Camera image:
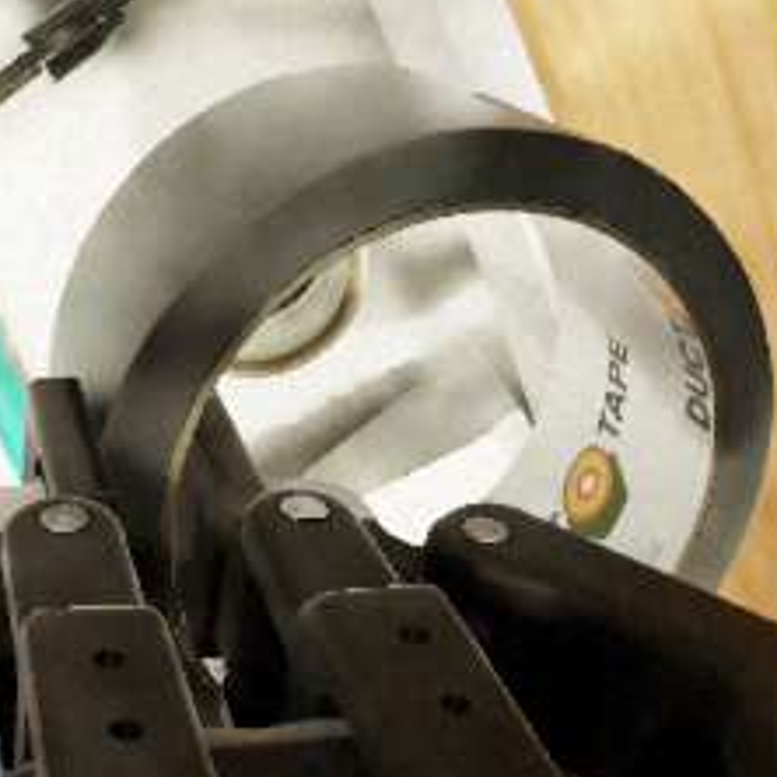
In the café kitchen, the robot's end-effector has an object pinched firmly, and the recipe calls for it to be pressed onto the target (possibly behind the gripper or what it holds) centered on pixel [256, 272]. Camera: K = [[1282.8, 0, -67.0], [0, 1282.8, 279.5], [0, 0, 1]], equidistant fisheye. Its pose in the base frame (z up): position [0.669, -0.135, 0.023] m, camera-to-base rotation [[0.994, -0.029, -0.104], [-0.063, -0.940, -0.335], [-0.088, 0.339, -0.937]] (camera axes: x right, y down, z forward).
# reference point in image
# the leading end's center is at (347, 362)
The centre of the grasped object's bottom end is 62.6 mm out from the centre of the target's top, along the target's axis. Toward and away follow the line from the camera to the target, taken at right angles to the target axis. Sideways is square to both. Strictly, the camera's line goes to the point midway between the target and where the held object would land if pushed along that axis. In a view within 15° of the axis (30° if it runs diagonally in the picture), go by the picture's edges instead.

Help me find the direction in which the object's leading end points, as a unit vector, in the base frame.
[-0.11, -0.02, -0.99]
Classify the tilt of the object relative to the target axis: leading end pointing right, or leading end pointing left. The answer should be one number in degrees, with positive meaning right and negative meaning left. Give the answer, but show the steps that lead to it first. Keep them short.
Leading end at (347, 362)
30 mm back along its center line: (412, 442)
If it were straight, that would be at (390, 448)
The difference has a component of 22.7 px right
At about 7.07 px/mm, that's 22.7 / 7.07 = 3.2 mm
Its rear end leans asin(3.2 / 30) = 6° that way, so its leading end points left
Answer: -6
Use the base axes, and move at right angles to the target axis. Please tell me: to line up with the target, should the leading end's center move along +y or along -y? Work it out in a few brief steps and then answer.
Move right ≈ -7.9 mm, along [0.90, 0.44, 0.00]
Move to the far side ≈ 3.6 mm, along [0.44, -0.90, 0.00]
y: -7.9 × 0.44 + 3.6 × -0.9 = -6.7 mm
Answer: -y
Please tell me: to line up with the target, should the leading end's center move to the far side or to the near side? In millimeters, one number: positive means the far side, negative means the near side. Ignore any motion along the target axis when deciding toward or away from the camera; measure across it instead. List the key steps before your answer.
Leading end at (347, 362), target at (256, 272)
Gap along the axis ≈ 62.6 mm
Pushed straight on, it lands at (283, 241)
Its miss has a component of 16.1 px to the near side
Scale that way ≈ 4.52 px/mm
Offset = 16.1 / 4.52 = 3.6 mm
Answer: 3.6
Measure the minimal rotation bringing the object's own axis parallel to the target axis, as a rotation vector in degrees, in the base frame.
[1, -6, 0]
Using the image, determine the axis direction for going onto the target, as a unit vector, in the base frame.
[0.00, 0.00, -1.00]
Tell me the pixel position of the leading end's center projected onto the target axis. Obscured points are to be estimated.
(311, 401)
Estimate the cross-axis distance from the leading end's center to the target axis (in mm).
8.7
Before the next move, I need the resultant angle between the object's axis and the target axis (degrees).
6
